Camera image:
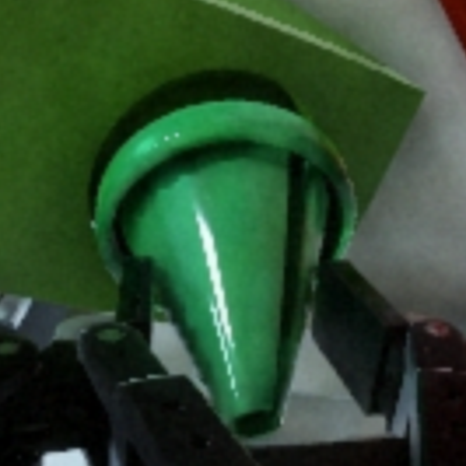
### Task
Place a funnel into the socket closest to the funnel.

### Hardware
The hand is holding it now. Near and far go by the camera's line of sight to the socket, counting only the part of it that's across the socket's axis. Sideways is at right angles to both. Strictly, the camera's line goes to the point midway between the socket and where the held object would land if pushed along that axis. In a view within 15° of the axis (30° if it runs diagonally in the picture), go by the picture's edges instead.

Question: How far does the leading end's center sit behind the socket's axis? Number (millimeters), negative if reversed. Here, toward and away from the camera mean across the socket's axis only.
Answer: +1.6

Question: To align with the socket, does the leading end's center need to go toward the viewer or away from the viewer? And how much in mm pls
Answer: Toward, 1.6 mm

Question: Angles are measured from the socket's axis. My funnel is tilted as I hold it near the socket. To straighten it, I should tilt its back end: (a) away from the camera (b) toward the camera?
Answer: b

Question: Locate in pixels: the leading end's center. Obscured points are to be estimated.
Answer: x=224, y=209

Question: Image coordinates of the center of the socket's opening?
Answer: x=210, y=187

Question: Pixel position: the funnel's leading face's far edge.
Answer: x=275, y=283

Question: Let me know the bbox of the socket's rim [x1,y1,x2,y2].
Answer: [89, 69, 322, 289]

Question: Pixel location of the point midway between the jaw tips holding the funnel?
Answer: x=233, y=291

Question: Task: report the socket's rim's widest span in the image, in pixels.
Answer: 246 px

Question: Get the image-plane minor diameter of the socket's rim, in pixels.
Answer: 205 px

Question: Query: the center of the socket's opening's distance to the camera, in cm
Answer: 20.0 cm

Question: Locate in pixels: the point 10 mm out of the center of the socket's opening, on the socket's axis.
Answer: x=222, y=204

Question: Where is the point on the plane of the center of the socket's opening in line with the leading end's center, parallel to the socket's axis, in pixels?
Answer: x=212, y=191
